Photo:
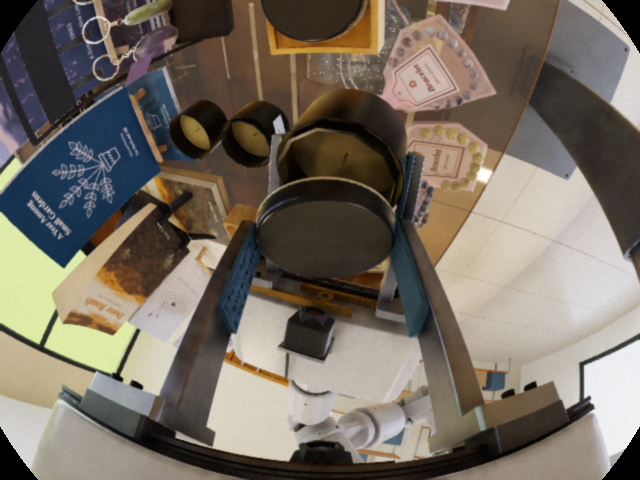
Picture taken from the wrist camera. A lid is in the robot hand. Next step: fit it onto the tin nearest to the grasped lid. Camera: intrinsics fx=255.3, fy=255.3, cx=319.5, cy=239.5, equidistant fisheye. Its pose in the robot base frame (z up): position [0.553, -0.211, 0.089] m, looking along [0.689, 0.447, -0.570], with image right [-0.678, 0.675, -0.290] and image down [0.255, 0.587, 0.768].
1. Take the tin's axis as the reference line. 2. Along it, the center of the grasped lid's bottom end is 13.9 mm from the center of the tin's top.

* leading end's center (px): (325, 229)
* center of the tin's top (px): (334, 184)
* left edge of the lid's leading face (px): (256, 218)
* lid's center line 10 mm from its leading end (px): (325, 246)
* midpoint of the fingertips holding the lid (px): (325, 236)
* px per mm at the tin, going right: 2.1
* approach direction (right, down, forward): [0.29, -0.77, 0.57]
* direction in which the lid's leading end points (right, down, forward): [0.03, -0.81, 0.58]
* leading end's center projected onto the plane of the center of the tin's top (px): (333, 209)

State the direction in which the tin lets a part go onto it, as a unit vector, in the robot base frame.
[0.00, 0.00, -1.00]

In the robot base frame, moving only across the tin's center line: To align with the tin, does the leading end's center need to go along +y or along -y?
-y

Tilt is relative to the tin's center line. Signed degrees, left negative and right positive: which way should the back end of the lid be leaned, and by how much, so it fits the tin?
-14.9°

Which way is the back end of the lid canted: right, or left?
It's canted right.

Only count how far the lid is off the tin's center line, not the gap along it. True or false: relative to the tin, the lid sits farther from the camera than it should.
True

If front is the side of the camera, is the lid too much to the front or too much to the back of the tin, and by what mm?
Too much to the back, 16.9 mm.

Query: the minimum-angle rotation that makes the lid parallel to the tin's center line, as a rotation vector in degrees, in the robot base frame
[11, 10, 0]

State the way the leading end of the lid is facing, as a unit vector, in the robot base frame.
[0.17, -0.19, -0.97]
